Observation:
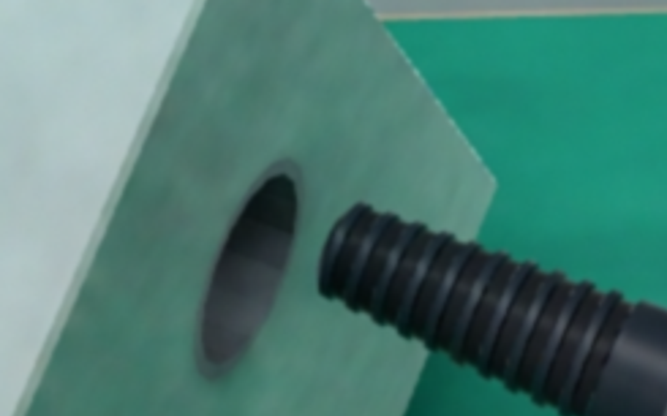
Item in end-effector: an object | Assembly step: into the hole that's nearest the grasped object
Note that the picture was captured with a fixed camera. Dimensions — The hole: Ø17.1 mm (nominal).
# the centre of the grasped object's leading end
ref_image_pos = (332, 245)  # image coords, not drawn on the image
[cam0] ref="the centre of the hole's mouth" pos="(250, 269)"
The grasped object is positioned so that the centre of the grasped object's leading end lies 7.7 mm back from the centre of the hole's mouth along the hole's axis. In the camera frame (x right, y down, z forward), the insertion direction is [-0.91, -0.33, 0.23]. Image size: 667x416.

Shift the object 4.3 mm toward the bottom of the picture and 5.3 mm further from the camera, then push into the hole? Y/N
No. Swing the object's back end 2 degrees toward the top of the picture and 3 degrees nearer to the camera, pivoting on its leading end. Then make that move, and slide it straight in.
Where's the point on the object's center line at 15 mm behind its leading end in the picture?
(498, 315)
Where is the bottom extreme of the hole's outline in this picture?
(213, 365)
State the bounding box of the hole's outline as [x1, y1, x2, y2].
[202, 174, 296, 363]
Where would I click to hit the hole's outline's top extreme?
(287, 173)
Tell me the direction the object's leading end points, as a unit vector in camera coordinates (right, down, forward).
[-0.91, -0.38, 0.18]
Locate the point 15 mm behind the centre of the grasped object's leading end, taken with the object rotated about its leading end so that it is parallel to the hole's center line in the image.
(499, 307)
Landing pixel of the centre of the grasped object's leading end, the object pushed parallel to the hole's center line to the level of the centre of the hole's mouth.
(250, 214)
